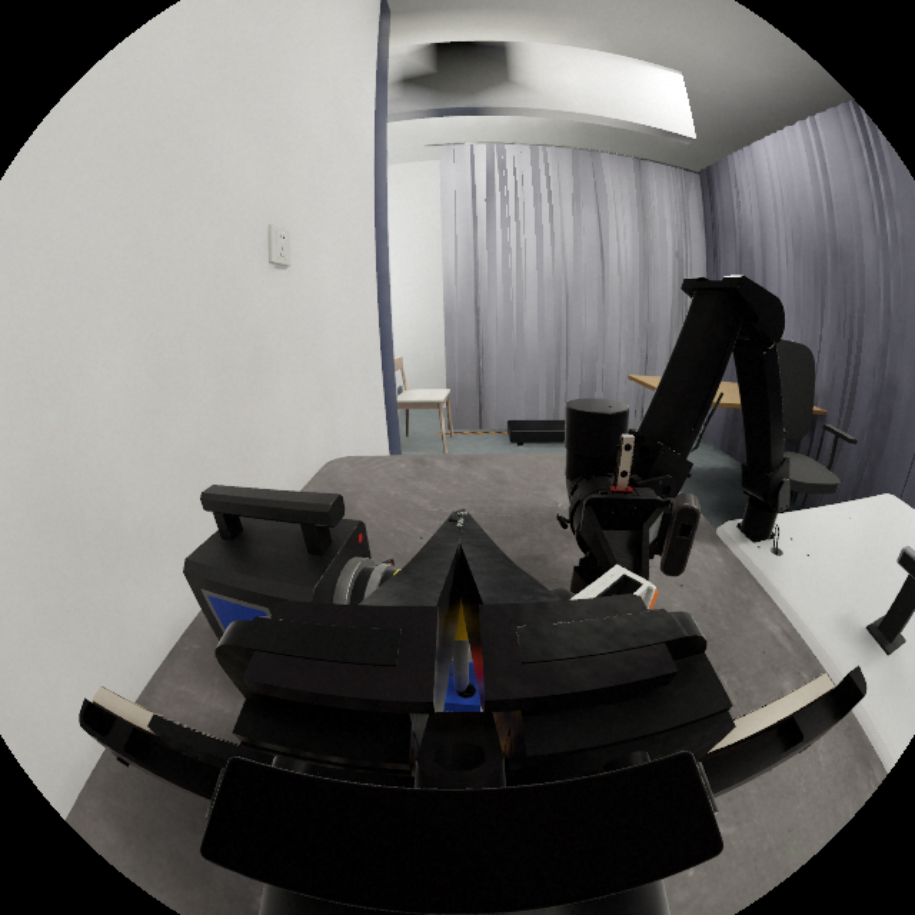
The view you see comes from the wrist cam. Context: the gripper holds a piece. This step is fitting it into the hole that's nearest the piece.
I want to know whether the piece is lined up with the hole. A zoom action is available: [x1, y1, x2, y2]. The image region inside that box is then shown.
[380, 590, 530, 740]
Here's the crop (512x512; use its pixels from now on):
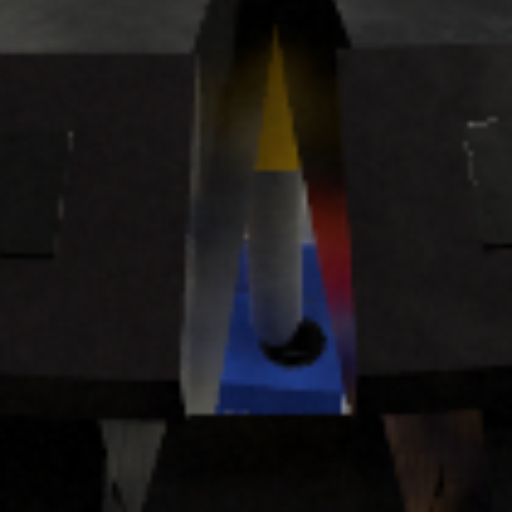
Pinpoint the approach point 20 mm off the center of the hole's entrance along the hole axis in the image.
[290, 264]
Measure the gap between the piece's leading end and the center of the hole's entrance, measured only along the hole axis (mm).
1
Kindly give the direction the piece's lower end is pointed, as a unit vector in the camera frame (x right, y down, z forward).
[0.02, 0.90, 0.43]
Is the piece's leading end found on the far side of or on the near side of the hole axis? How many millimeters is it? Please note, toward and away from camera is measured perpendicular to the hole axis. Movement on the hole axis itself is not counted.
1 mm to the far side
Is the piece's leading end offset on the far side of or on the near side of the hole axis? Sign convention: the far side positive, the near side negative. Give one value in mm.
1
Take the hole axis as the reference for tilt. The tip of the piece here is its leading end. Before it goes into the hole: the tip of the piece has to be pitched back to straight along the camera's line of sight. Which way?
Toward the lens
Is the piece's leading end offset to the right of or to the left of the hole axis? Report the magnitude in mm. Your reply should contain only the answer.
2 mm left
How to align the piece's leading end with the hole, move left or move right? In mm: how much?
2 mm right
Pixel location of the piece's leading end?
[275, 334]
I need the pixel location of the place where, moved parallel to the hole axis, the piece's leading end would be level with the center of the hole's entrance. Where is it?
[275, 338]
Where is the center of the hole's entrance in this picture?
[292, 342]
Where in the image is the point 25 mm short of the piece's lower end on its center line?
[273, 244]
